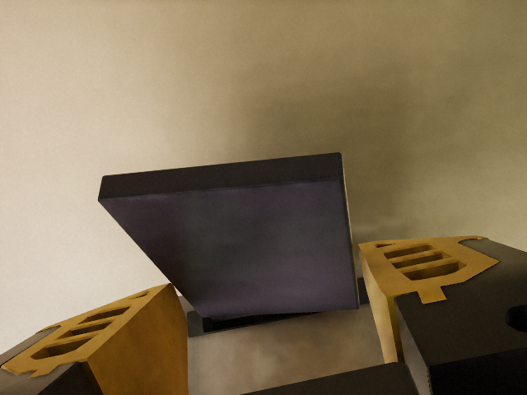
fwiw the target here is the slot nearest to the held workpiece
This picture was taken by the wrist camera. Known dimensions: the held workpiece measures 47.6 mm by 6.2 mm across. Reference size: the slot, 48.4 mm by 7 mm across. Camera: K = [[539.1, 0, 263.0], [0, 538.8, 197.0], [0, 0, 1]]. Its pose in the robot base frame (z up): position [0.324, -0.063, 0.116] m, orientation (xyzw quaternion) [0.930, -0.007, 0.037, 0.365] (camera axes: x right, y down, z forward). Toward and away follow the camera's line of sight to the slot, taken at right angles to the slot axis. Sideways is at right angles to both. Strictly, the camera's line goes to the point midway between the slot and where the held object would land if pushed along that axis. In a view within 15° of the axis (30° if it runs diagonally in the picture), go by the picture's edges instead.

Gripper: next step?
Turn the held workpiece 8 degrees counterclockwise, as seen from its tail end. Then guide it straight in.
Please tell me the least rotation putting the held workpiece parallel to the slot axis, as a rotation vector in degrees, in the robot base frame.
[0, 0, 0]
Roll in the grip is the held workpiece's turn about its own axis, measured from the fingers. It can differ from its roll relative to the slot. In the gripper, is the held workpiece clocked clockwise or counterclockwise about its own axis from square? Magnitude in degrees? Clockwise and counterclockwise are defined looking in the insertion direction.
clockwise, 9 degrees
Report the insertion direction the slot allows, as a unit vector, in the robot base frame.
[0.23, -0.94, -0.26]
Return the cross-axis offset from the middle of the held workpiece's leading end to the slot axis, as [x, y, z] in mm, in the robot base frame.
[-0.5, 0.0, -0.3]
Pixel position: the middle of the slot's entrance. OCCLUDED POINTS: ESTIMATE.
(278, 307)
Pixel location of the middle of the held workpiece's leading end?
(278, 304)
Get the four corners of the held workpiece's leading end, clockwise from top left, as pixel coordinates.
(203, 298), (358, 289), (359, 310), (201, 318)
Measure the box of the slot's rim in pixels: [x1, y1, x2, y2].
[201, 280, 359, 332]
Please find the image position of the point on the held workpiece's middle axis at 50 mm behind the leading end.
(241, 227)
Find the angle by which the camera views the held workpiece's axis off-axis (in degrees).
22 degrees
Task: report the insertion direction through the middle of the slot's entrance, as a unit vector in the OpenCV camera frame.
[0.20, 0.50, 0.84]
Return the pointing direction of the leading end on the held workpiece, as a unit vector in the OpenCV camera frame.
[0.19, 0.51, 0.84]
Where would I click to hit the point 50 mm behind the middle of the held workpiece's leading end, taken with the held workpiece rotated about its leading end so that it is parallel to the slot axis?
(239, 228)
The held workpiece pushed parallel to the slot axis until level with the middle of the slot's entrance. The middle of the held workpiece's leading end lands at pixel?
(280, 307)
